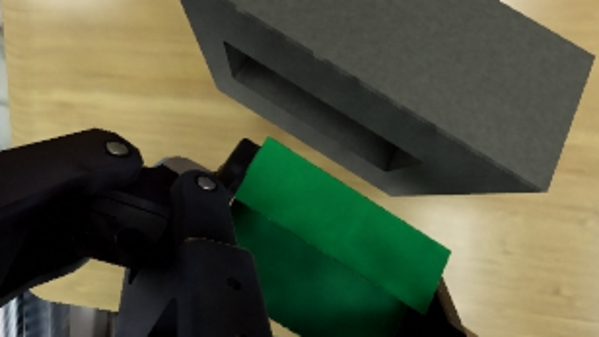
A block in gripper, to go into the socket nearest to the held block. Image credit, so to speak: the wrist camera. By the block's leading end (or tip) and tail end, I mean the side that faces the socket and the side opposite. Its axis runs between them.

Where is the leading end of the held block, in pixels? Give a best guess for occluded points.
(346, 193)

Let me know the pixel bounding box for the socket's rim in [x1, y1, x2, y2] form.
[222, 40, 425, 172]

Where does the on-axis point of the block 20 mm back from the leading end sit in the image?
(315, 250)

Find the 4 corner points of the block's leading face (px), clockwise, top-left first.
(268, 135), (453, 251), (406, 237), (261, 146)

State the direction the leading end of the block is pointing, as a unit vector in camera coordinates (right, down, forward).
[0.50, -0.81, 0.30]

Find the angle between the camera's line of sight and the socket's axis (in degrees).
75

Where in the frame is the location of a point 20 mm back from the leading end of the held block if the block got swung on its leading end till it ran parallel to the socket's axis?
(315, 250)

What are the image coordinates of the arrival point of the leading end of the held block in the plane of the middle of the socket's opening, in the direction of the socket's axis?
(369, 150)

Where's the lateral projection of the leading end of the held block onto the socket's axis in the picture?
(289, 156)

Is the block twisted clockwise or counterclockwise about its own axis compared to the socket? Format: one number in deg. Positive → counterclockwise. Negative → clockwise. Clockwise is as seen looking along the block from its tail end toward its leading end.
-5

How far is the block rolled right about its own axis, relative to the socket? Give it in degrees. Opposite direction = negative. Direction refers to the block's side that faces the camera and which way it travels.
5

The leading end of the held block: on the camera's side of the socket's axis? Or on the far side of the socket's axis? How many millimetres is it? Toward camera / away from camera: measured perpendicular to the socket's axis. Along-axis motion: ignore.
Unclear from this view: somewhere between 3.0 mm to the camera's side and 7.0 mm to the far side. I'd look again from closer, or from another side.

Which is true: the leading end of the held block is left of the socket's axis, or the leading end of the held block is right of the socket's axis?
Right
